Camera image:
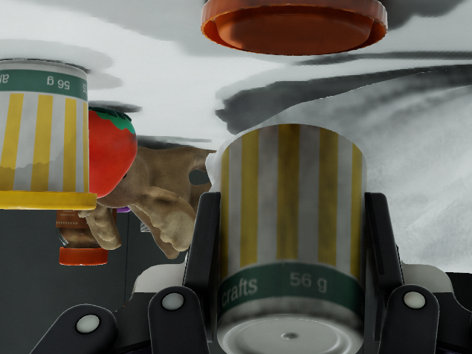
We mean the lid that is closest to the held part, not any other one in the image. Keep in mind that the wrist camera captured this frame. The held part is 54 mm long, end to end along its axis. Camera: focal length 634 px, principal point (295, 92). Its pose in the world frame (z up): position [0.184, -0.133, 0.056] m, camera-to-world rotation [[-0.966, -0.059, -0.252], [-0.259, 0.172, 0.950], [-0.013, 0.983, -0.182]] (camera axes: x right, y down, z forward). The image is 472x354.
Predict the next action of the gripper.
Tilt the held part's back end 33 degrees away from the viewer, pivoting on its leading end. Shift the held part 28.3 mm toward the viewer. Then slide it straight on.

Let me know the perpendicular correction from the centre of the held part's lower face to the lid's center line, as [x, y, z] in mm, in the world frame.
[7.4, -27.3, 0.0]

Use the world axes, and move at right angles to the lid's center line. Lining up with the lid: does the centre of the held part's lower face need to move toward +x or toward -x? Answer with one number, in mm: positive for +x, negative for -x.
7.4

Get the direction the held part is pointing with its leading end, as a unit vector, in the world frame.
[-0.14, 0.53, -0.84]
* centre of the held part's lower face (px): (292, 171)
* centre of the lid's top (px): (293, 38)
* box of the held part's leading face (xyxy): [219, 123, 366, 212]
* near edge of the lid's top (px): (294, 15)
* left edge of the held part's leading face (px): (219, 170)
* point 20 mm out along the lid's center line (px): (292, 109)
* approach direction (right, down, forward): [0.01, -0.98, 0.18]
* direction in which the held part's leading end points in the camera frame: [0.01, -0.72, 0.69]
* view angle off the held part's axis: 53 degrees
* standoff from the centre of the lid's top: 35.4 mm
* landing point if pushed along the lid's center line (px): (294, 61)
